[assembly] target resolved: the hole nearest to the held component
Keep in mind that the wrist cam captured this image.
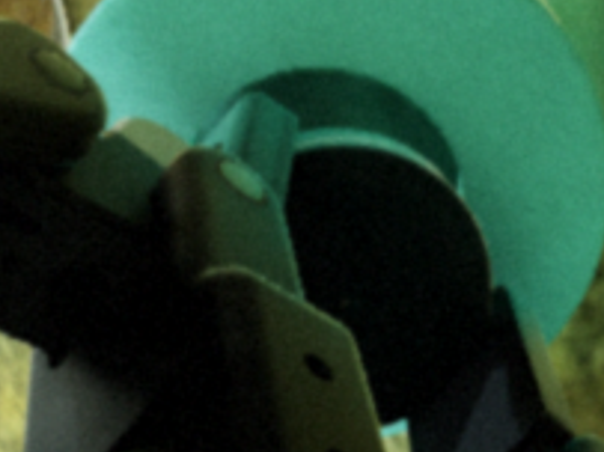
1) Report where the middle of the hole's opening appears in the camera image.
[319, 205]
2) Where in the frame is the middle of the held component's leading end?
[333, 267]
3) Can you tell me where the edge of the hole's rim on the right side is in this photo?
[461, 222]
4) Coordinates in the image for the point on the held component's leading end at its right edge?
[470, 278]
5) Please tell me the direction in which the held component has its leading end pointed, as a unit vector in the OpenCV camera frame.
[-0.20, -0.35, 0.92]
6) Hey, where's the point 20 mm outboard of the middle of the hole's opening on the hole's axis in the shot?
[310, 268]
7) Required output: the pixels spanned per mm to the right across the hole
6.8
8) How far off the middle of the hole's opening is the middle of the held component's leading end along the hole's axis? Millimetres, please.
7.3 mm
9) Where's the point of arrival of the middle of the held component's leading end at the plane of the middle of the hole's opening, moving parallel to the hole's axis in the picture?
[335, 244]
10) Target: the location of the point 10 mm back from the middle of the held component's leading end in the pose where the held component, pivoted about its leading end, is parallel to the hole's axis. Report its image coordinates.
[330, 302]
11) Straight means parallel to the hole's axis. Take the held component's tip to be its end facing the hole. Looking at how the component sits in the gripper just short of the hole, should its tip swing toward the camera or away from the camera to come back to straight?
Its tip should swing 11° toward the camera.
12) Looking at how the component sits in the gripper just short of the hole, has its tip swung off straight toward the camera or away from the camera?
Its tip has swung 11° away from the camera.
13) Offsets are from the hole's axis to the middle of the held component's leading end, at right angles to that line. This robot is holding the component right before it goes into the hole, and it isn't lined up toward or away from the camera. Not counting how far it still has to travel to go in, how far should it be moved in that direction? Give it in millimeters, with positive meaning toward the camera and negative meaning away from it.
+6.1 mm
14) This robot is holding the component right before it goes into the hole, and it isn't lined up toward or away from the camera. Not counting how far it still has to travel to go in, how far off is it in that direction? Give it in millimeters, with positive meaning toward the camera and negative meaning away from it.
-6.1 mm
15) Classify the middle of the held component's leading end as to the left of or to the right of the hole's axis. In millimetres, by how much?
3.0 mm right
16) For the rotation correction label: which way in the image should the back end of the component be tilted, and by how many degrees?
Left, 7°
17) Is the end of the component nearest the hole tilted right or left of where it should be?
left
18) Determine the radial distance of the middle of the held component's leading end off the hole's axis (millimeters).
6.8
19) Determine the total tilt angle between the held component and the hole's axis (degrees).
13
